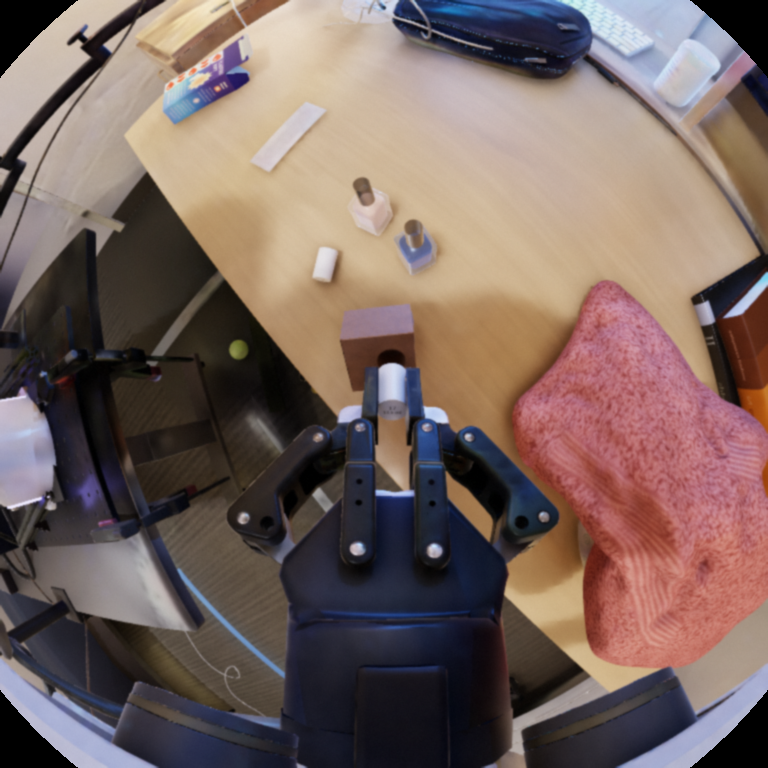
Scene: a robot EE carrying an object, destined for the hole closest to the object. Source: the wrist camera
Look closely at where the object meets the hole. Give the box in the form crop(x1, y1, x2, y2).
crop(330, 300, 440, 410)
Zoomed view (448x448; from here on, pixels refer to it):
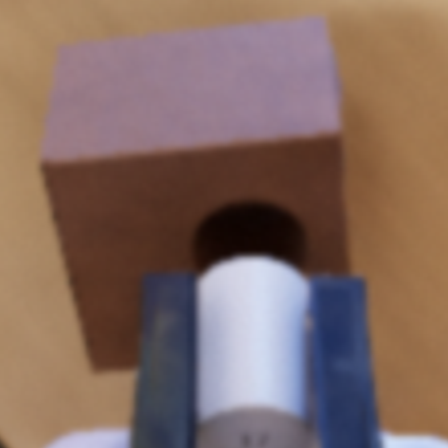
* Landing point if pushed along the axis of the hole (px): [248, 216]
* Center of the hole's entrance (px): [250, 247]
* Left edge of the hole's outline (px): [191, 250]
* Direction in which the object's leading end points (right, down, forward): [0.01, -0.70, 0.71]
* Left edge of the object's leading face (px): [190, 304]
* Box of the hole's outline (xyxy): [191, 201, 308, 291]
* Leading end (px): [252, 302]
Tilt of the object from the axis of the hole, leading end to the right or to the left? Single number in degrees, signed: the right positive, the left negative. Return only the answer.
1
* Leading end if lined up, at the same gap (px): [253, 333]
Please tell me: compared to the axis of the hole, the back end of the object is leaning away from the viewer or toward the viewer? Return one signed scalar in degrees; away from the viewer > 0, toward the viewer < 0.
1
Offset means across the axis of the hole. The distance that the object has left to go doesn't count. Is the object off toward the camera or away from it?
toward
